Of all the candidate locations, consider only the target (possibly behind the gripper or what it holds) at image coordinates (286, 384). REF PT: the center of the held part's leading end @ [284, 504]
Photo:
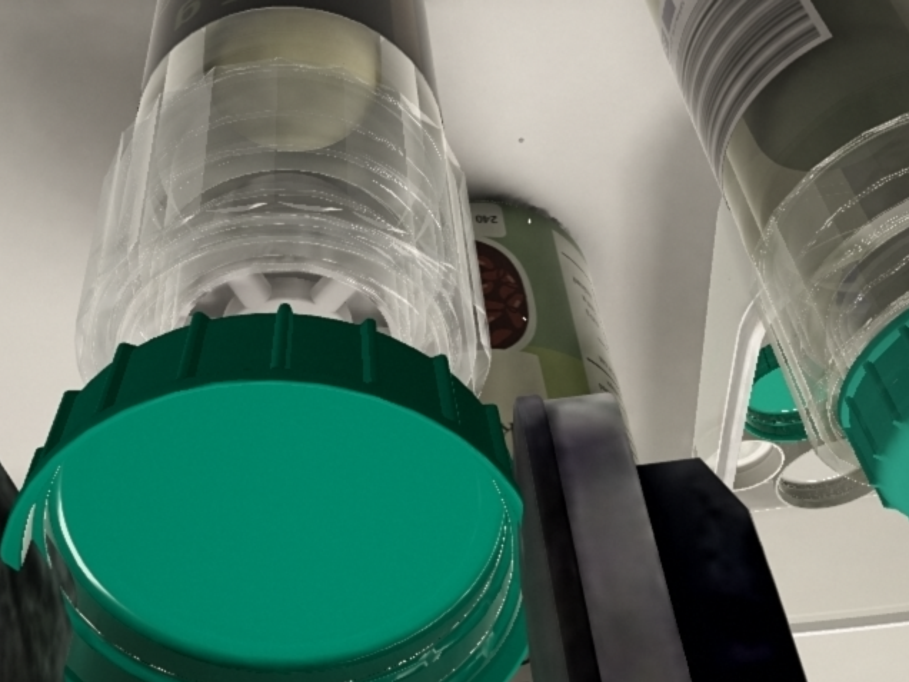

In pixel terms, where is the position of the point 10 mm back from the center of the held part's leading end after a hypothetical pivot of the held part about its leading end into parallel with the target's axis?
[282, 611]
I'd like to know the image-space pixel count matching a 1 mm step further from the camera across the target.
5.9
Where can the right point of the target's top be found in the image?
[451, 387]
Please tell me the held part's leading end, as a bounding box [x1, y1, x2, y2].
[39, 293, 520, 664]
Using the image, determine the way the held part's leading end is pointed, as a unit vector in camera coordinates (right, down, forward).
[-0.04, -0.58, 0.81]
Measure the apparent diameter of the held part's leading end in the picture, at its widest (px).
483 px
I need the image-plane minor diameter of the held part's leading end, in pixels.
369 px
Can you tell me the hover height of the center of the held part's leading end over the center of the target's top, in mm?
28.6 mm
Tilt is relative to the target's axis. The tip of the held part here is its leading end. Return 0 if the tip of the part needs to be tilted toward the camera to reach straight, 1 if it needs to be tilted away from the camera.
0
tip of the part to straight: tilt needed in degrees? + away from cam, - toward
-14°
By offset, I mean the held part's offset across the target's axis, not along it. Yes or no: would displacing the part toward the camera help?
No
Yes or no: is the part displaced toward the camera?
Yes
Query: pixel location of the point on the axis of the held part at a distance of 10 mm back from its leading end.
[278, 592]
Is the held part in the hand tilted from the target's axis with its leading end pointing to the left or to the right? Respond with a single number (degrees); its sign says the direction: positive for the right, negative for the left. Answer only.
2
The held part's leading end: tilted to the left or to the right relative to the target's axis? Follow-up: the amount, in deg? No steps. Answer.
right, 2°
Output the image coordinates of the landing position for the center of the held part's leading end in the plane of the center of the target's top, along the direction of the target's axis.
[287, 270]
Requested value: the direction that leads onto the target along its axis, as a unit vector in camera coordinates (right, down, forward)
[-0.06, -0.76, 0.64]
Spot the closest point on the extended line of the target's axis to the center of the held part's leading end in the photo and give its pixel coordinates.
[282, 608]
